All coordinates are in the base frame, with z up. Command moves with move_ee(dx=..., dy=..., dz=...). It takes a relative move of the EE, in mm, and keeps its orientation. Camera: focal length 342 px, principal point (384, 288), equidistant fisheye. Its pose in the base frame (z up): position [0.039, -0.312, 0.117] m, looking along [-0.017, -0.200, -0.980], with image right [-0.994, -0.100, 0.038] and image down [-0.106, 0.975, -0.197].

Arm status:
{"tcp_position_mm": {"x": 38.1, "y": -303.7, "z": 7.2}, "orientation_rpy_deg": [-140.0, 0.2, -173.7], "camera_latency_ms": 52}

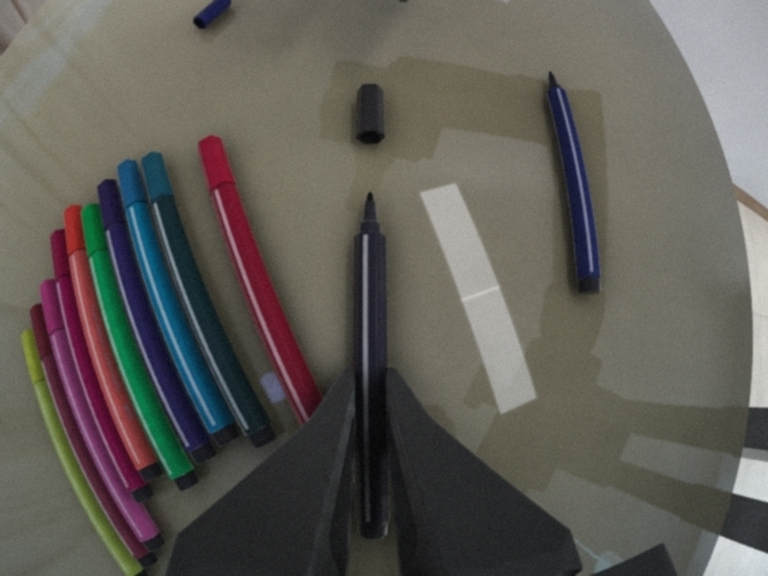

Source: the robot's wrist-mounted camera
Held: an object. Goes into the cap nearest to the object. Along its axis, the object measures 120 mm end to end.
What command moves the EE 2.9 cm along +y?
move_ee(dx=0.0, dy=29.0, dz=0.0)
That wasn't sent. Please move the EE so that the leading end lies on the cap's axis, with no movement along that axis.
move_ee(dx=-0.3, dy=0.0, dz=-0.8)
